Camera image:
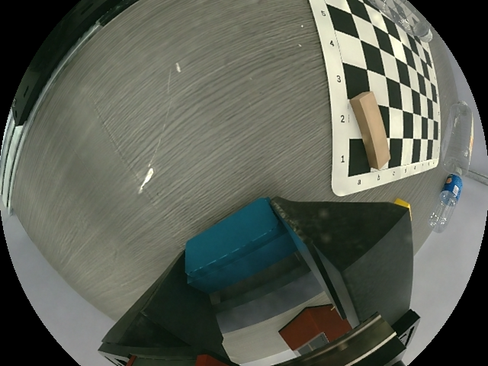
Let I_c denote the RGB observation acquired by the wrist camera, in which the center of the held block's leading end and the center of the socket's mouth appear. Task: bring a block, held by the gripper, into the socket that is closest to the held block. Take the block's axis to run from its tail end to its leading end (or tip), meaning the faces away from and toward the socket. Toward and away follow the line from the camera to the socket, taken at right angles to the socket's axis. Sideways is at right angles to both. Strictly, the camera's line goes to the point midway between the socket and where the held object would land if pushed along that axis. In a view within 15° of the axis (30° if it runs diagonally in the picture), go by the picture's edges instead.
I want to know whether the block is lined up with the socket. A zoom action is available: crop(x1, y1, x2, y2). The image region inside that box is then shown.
crop(150, 146, 370, 366)
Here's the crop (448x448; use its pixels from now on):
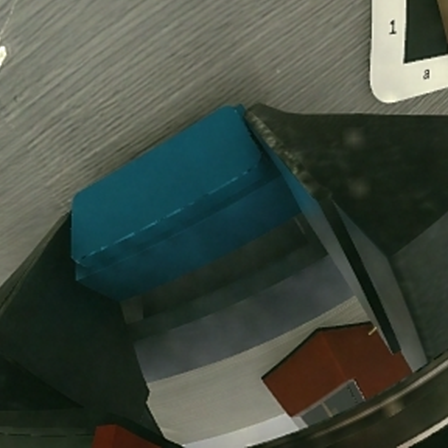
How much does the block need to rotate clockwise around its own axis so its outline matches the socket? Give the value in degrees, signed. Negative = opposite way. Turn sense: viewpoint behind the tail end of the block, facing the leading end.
-1
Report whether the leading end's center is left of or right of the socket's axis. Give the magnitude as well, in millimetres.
4.6 mm right
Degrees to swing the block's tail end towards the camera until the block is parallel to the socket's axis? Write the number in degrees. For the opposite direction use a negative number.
-9
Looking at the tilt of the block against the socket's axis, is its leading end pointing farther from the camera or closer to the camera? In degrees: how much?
9° farther
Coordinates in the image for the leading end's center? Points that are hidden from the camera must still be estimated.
[194, 223]
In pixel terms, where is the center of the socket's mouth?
[201, 253]
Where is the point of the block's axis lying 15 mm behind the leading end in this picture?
[169, 199]
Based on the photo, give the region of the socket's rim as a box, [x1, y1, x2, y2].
[119, 179, 311, 326]
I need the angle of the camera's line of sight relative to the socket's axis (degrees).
45
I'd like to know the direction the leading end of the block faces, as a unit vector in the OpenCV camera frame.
[0.48, 0.72, 0.50]
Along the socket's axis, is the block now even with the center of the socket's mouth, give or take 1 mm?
No
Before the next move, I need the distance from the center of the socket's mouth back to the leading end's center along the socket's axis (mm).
12.9
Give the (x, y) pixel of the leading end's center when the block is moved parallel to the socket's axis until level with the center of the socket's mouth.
[212, 245]
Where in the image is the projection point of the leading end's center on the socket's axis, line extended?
[182, 231]
